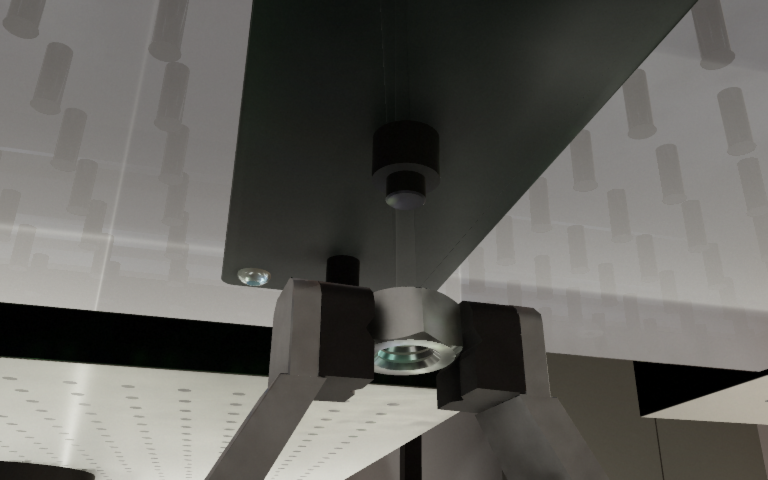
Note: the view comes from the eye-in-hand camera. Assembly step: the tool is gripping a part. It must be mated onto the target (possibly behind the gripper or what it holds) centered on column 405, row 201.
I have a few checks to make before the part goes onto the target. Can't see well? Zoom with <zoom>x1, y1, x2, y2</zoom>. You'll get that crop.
<zoom>320, 100, 600, 380</zoom>
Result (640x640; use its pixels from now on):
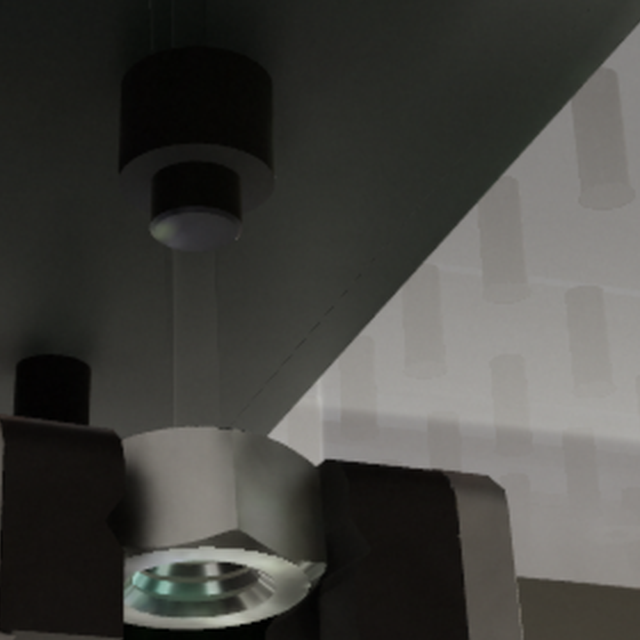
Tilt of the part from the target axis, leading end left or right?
Left
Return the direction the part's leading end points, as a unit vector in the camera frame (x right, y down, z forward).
[-0.03, -0.86, 0.50]
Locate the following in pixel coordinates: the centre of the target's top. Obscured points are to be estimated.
(196, 232)
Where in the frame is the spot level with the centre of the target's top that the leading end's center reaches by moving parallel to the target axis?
(193, 228)
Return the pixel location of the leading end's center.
(191, 475)
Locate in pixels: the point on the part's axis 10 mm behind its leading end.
(196, 588)
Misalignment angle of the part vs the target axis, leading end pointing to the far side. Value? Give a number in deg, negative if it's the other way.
5
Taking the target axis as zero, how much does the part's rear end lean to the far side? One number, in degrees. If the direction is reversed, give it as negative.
-5
